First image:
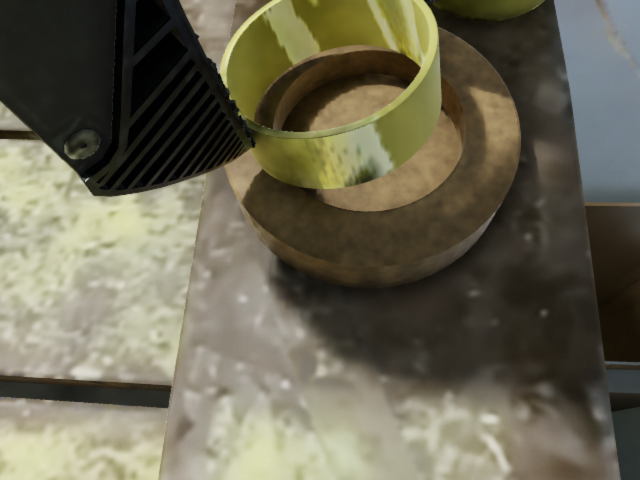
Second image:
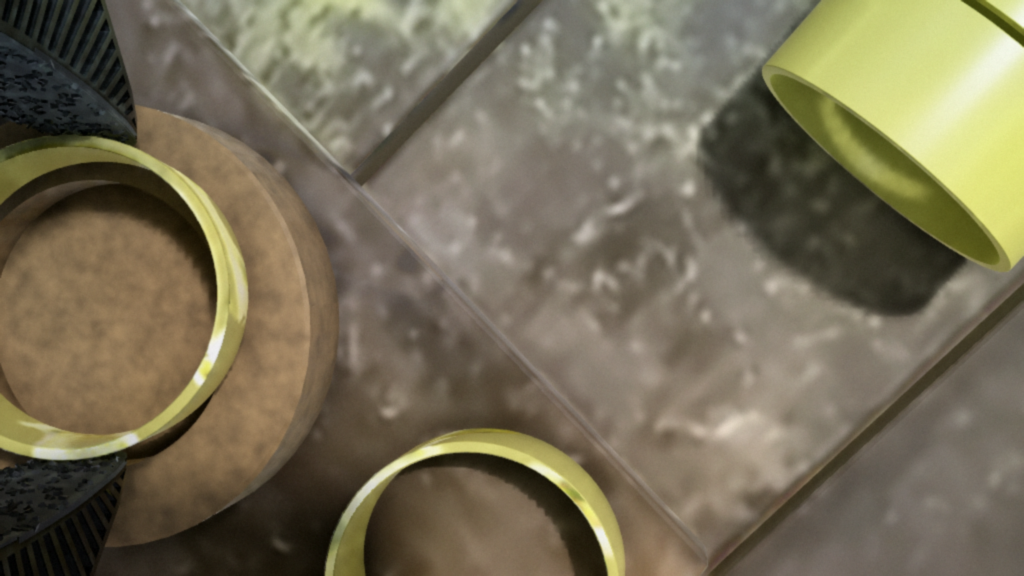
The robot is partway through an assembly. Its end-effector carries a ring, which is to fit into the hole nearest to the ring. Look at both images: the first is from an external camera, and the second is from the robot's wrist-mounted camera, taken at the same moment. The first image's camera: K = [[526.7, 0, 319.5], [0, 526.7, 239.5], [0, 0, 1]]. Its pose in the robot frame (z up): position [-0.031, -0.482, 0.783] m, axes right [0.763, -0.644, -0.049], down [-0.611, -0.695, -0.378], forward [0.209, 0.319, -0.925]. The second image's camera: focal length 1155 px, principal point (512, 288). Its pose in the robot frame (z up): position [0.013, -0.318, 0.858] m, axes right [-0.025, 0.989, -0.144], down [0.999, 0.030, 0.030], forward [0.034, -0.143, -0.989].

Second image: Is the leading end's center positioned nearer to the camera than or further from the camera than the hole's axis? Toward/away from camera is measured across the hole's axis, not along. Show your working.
The second image: leading end at (102, 297), hole at (93, 325)
The first image: leading end at (341, 110), hole at (368, 125)
Let g be the gap along the axis, d the offset away from the second image's camera, and s the offset downward in the second image
s ≈ -4.7 mm
In the second image it looks -2.1 mm out along the axis: 0.48 g + 0.88 d + 0.02 s = -2.1
In the first image it looks 3.4 mm out along the axis: 0.57 g - 0.5 d + 0.65 s = 3.4
Solving: g = 6.3 mm, d = -5.7 mm
So: Nearer
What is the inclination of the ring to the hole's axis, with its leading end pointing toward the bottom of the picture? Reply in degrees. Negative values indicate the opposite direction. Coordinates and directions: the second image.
+2
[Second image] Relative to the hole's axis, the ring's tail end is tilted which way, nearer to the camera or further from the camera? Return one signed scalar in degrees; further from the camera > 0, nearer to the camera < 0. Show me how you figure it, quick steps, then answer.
Leading end at (102, 297)
20 mm back along its center line: (67, 296)
If it were straight, that would be at (40, 302)
The difference has a component of 25.9 px nearer to the camera
At about 5.87 px/mm, that's 25.9 / 5.87 = 4.4 mm
Its tail end leans asin(4.4 / 20) = 13° that way, so its leading end points further from the camera
So: -13
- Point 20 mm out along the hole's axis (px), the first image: (371, 76)
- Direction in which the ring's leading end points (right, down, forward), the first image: [0.23, 0.49, 0.84]
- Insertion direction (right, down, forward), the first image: [0.05, 0.38, 0.92]
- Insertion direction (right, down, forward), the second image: [0.14, -0.03, 0.99]
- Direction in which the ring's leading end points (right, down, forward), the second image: [-0.07, 0.02, 1.00]
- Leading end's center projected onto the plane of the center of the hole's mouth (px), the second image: (119, 296)
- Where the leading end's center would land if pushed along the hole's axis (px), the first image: (341, 124)
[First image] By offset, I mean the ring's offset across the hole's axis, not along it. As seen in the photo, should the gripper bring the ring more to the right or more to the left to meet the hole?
It should bring it more to the right.
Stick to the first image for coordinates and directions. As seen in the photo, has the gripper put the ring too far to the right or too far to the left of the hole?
It has put it too far to the left.
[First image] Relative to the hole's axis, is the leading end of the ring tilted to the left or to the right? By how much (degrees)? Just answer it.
Right, 11°
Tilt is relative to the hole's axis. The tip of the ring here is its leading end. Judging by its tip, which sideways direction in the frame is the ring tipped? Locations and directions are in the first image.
Right
